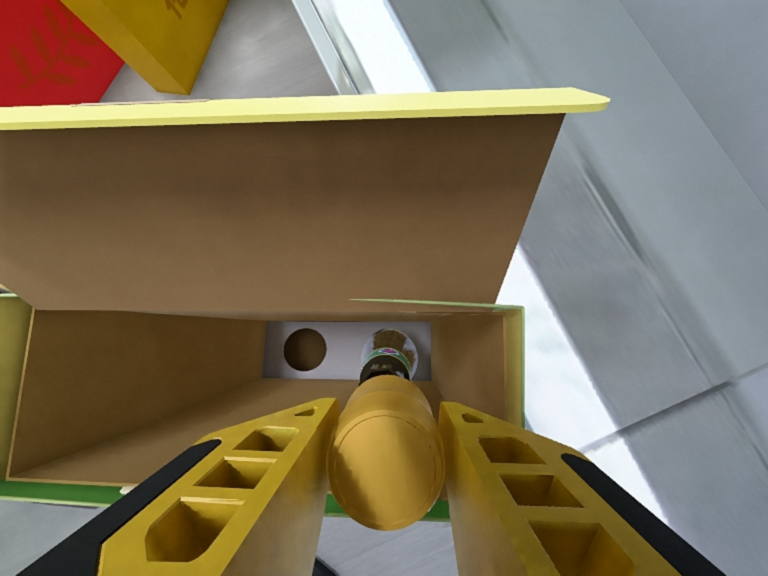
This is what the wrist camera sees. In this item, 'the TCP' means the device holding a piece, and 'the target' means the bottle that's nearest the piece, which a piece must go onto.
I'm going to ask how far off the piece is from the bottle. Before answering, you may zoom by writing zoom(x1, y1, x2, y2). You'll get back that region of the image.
zoom(310, 330, 480, 500)
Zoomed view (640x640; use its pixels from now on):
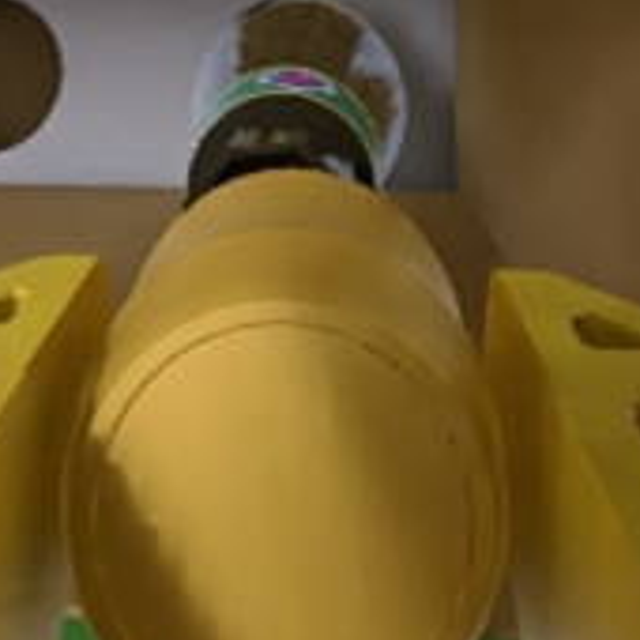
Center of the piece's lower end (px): (294, 336)
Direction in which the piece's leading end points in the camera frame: [0.04, 0.11, 0.99]
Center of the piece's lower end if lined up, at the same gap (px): (246, 353)
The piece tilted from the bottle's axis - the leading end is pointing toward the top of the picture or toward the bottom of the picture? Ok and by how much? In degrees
Up, 1°
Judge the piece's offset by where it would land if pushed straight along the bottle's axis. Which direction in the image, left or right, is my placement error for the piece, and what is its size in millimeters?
Right, 4.9 mm
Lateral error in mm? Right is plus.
4.9 mm
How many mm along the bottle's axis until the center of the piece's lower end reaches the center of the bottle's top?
Can't tell exactly from nearly end-on: about 44 to 61 mm. A side view would settle it.
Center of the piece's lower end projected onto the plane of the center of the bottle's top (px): (304, 222)
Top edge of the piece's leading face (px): (293, 167)
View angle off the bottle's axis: 14°
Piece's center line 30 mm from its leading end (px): (283, 493)
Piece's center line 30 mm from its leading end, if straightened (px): (280, 483)
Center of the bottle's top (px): (272, 233)
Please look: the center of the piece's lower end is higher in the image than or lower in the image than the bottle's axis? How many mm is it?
Higher, 1.7 mm
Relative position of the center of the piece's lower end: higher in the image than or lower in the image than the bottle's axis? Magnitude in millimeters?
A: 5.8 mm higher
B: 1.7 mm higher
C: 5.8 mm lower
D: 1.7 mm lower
B
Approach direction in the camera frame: [0.05, 0.13, 0.99]
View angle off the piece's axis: 20°
